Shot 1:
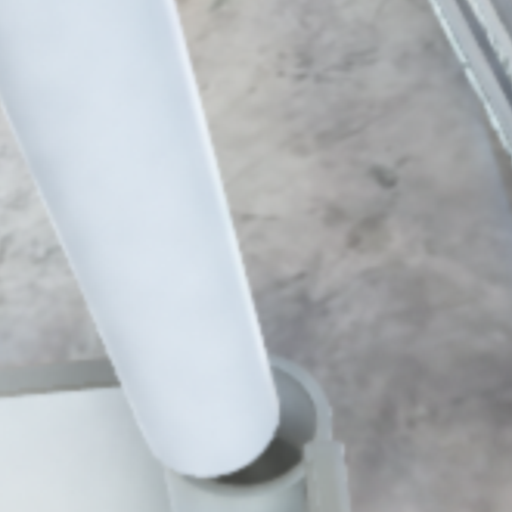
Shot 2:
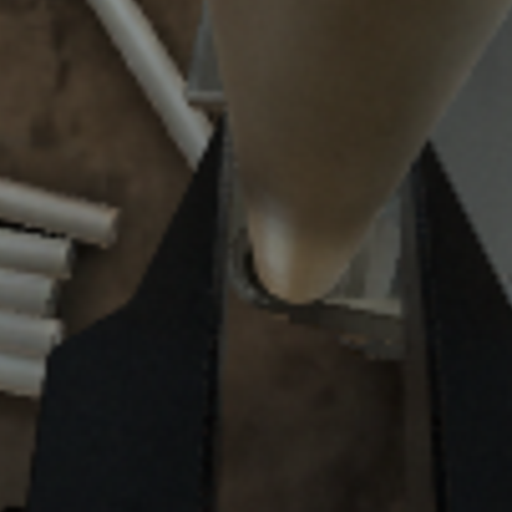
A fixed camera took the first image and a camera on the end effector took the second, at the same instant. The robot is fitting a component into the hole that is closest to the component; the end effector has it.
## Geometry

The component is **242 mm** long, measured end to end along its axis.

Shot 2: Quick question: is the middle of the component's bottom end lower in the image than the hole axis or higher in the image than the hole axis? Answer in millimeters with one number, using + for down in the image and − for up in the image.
0
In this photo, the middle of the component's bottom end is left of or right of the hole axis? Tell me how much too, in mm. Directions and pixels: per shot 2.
right, 3 mm
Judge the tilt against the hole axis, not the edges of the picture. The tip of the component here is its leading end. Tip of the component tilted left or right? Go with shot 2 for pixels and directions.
Left
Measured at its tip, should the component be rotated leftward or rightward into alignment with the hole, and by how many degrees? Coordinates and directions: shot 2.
Rightward, 5.7°
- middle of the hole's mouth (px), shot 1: [244, 421]
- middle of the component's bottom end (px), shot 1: [211, 417]
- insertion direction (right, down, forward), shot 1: [0.06, 0.56, 0.83]
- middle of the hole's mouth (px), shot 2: [280, 255]
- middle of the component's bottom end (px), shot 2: [299, 257]
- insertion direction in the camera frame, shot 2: [0.15, 0.15, 0.98]
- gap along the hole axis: 2 mm
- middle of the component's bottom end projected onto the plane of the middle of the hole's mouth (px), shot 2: [300, 258]
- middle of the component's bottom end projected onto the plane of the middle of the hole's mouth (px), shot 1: [212, 426]
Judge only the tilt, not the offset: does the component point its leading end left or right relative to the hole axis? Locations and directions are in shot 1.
right
